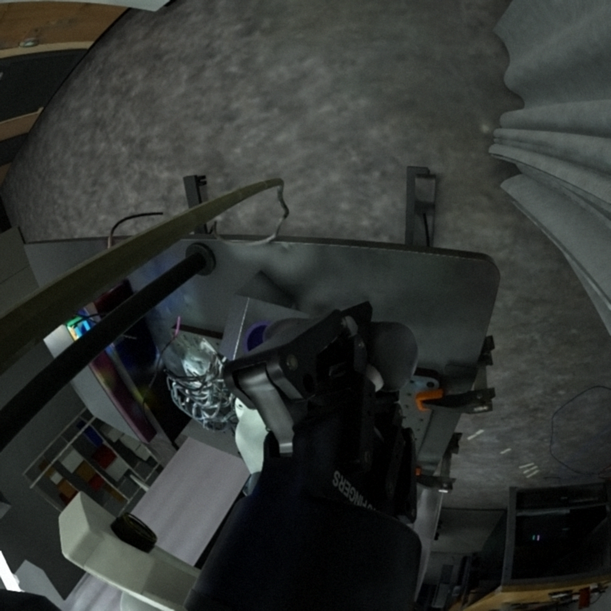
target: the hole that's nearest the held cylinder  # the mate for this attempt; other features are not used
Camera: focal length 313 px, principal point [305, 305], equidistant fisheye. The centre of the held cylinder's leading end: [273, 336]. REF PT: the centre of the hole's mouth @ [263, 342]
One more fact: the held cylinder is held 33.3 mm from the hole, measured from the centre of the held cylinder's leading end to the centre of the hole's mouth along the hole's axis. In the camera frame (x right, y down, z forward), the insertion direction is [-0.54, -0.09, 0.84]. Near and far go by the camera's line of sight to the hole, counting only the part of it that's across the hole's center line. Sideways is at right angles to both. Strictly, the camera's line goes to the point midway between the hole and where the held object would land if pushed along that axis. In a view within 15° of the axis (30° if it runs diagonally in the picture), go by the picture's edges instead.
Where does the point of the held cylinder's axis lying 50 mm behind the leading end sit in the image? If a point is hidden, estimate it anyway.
[302, 342]
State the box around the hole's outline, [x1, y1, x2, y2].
[247, 325, 279, 359]
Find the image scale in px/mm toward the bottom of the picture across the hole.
0.9
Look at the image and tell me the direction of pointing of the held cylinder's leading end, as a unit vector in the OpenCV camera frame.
[-0.55, -0.01, 0.84]
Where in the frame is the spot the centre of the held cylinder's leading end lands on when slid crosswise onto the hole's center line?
[278, 349]
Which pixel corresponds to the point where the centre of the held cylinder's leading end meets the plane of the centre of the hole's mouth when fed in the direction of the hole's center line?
[259, 330]
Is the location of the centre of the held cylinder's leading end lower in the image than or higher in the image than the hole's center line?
higher
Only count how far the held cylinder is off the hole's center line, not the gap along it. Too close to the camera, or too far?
Too close.
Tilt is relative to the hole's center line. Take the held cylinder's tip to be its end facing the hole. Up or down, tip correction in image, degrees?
Up 5°
